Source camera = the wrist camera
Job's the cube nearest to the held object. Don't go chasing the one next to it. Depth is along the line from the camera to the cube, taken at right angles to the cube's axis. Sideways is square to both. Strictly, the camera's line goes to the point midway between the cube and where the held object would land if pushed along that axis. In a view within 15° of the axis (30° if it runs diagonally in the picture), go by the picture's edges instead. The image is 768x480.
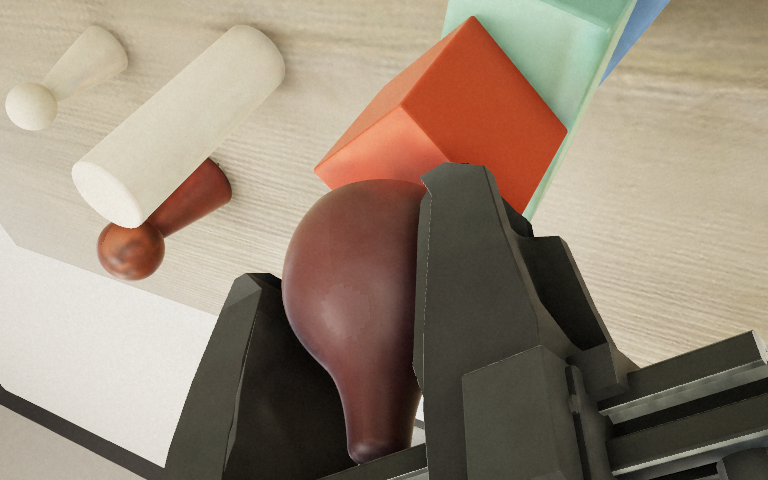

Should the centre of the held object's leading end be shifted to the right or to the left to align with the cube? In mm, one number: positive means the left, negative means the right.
0
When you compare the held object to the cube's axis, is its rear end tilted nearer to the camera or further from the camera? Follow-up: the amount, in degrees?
11° nearer
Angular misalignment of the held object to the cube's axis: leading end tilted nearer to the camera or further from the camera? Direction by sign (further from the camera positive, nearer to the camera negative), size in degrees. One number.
+11
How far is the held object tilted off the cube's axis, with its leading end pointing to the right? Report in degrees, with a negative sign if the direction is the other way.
-25
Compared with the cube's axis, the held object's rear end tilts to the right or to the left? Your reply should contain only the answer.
Right
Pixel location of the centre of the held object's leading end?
[384, 237]
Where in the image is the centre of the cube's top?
[407, 200]
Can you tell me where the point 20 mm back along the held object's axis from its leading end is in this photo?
[381, 338]
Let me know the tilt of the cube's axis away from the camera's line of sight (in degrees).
52
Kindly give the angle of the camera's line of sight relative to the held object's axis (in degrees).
50
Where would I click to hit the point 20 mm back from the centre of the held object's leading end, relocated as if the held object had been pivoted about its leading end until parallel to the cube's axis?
[323, 325]
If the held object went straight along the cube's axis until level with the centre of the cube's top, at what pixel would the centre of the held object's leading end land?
[409, 201]
